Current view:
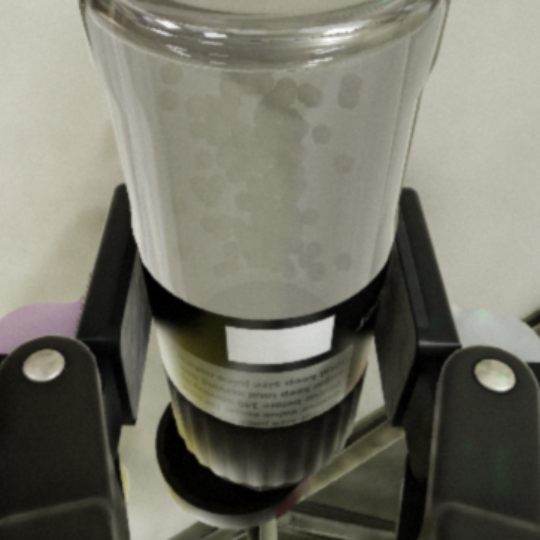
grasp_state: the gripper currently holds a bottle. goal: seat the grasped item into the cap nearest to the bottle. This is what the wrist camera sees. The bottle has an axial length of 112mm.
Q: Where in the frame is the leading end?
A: [265, 422]

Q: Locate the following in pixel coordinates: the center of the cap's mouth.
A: [235, 435]

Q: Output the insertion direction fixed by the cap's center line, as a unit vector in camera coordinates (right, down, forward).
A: [0.03, 0.63, 0.78]

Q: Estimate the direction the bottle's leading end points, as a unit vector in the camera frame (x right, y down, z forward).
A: [0.01, 0.64, 0.77]

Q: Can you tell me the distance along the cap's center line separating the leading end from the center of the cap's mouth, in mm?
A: 8 mm

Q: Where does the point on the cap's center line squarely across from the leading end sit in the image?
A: [233, 421]

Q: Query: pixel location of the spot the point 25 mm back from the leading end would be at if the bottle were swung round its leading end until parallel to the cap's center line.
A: [262, 368]

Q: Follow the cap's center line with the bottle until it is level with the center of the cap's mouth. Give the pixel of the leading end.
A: [266, 436]

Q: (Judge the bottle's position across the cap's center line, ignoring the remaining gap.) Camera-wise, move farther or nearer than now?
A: Farther

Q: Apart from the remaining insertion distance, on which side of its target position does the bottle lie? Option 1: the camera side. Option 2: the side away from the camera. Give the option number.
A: 1

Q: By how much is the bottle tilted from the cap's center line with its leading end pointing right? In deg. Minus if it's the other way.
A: -1

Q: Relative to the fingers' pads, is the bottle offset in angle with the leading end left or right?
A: Right

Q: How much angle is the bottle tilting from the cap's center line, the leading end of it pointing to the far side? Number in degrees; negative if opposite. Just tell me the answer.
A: -1

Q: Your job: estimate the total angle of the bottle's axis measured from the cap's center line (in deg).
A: 1°
